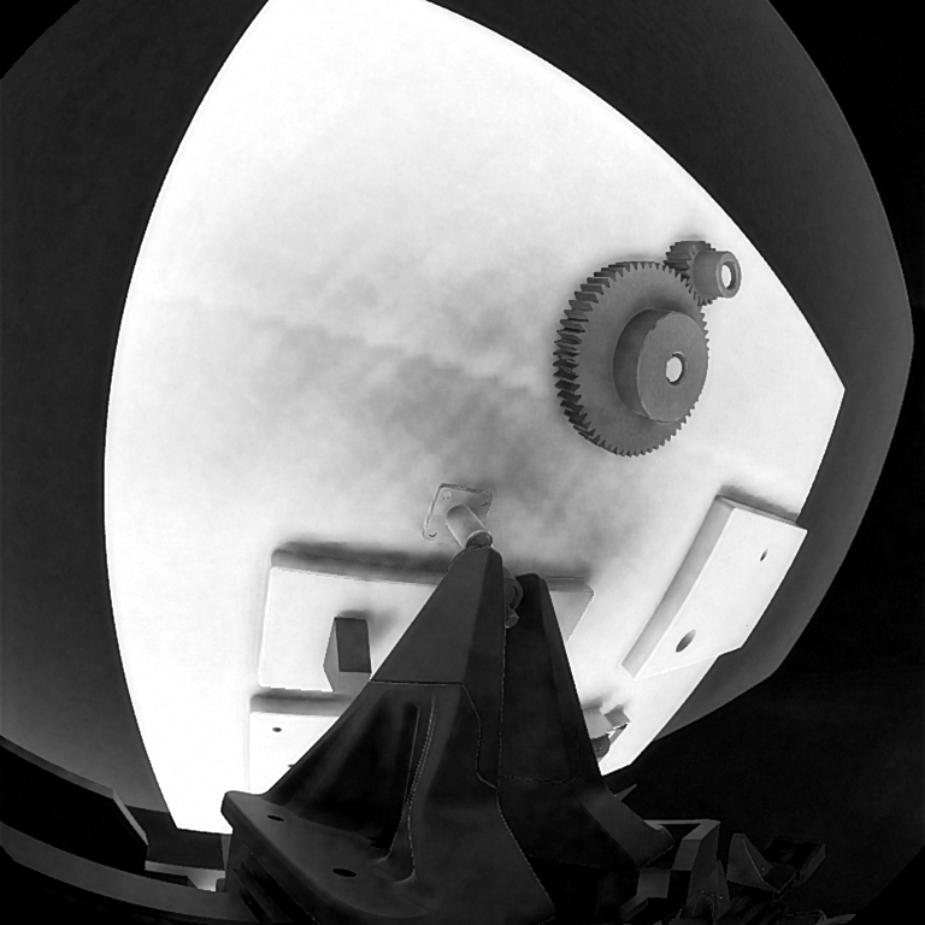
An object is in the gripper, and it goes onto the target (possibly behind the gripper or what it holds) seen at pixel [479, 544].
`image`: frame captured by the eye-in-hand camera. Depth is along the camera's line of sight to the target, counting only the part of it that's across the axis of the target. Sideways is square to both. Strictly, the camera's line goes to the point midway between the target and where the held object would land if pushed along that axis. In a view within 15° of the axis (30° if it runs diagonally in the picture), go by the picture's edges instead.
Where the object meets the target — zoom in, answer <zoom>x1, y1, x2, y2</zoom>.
<zoom>400, 490, 560, 650</zoom>
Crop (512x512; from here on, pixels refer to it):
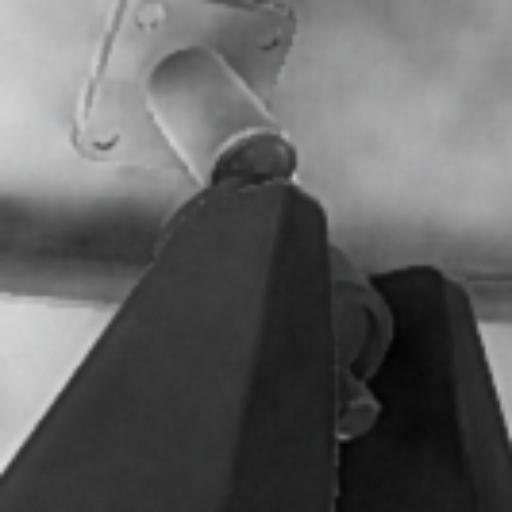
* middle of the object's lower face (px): [234, 246]
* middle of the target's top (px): [253, 173]
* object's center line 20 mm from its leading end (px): [343, 401]
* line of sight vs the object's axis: 43°
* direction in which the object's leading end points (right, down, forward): [-0.36, -0.35, 0.86]
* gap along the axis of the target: 0.31 cm
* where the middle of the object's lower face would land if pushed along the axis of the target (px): [219, 225]
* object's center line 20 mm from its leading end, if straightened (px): [343, 401]
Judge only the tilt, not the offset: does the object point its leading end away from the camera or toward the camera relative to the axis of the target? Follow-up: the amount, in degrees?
0°
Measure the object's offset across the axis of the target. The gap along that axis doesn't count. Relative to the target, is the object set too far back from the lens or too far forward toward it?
Too far back from the lens, 2.5 mm.
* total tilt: 0°
